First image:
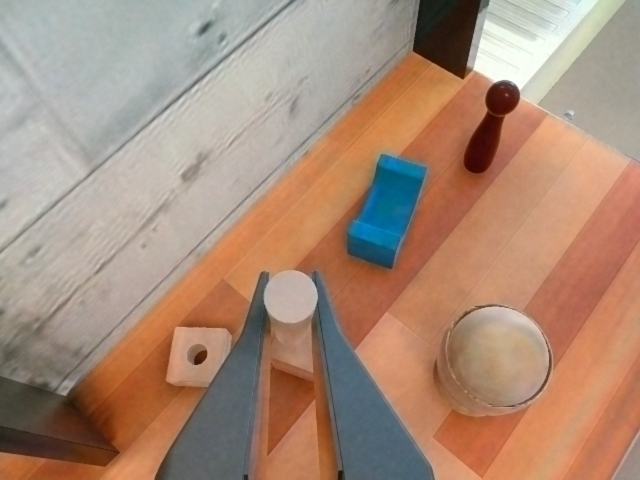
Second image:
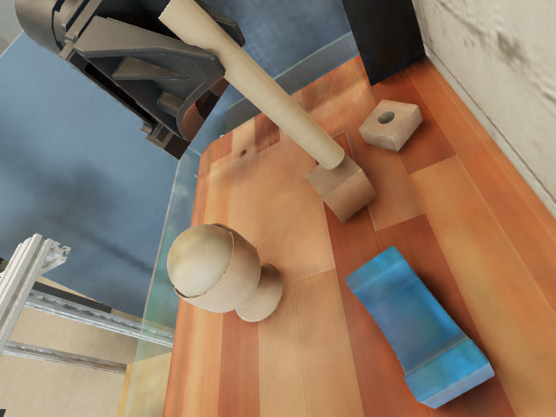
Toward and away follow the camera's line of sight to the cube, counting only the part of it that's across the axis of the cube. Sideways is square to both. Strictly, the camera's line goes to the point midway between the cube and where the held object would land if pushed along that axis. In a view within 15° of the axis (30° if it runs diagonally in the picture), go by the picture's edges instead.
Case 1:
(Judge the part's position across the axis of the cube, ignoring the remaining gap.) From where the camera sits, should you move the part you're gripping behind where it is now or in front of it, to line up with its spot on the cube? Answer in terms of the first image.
In front

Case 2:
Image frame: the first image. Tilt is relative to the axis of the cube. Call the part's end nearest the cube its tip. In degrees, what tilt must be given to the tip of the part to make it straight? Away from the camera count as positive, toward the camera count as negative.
-11°

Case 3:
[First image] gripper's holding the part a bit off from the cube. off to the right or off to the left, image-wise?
to the left

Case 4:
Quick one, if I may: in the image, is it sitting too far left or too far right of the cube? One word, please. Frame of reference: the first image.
left

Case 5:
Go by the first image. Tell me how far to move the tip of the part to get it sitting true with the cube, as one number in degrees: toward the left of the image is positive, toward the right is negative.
-2°
